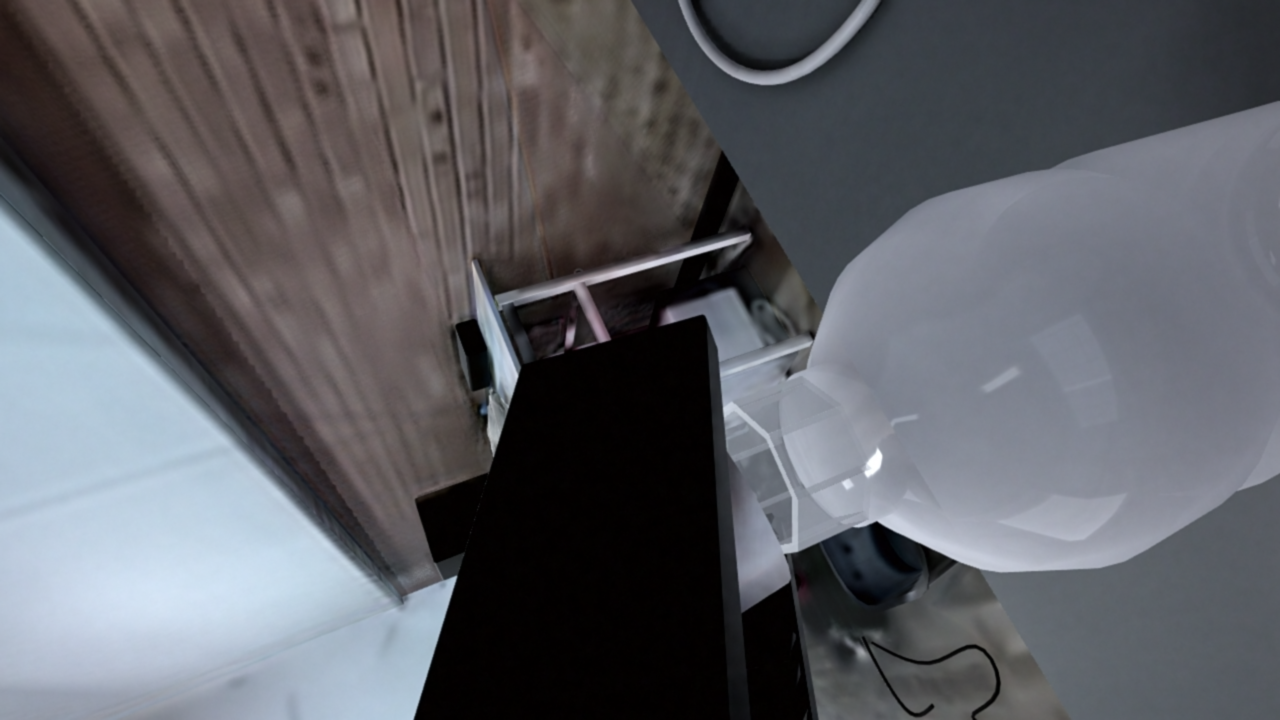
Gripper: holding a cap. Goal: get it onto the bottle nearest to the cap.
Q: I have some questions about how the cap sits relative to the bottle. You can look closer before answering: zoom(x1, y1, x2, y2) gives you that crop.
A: zoom(620, 350, 920, 650)
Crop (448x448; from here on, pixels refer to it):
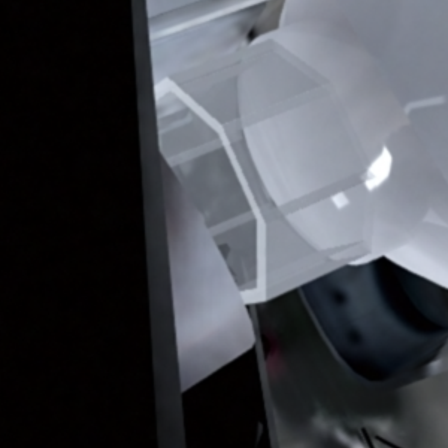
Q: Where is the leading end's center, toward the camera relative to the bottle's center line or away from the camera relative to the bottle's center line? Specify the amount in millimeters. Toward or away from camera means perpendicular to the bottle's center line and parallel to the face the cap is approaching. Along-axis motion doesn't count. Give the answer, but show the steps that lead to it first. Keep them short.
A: Leading end at (165, 206), bottle at (196, 193)
Gap along the axis ≈ 5.5 mm
Pushed straight on, it lands at (211, 187)
Its miss has a component of 16.0 px toward the camera
Scale that way ≈ 3.81 px/mm
Offset = 16.0 / 3.81 = 4.2 mm
Answer: Toward, 4.2 mm
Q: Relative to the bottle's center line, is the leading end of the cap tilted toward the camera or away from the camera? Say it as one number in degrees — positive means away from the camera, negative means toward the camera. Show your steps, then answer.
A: If it were straight, the cap would be seen about 69° from end-on
It's seen about 82° from end-on
Its rear end leans 82 - 69 = 13° away from the camera, so its leading end points toward the camera
Answer: -13
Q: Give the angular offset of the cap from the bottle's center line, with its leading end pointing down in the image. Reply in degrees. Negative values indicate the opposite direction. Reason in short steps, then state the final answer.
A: Leading end at (165, 206)
10 mm back along its center line: (80, 256)
If it were straight, that would be at (77, 242)
The difference has a component of 14.7 px down in the image
At about 10.28 px/mm, that's 14.7 / 10.28 = 1.4 mm
Its rear end leans asin(1.4 / 10) = 8° that way, so its leading end points up in the image
Answer: -8
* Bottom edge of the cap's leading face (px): (249, 346)
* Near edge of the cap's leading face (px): (192, 201)
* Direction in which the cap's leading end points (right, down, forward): [0.87, -0.48, 0.12]
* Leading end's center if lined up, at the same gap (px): (151, 211)
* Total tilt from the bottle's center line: 15°
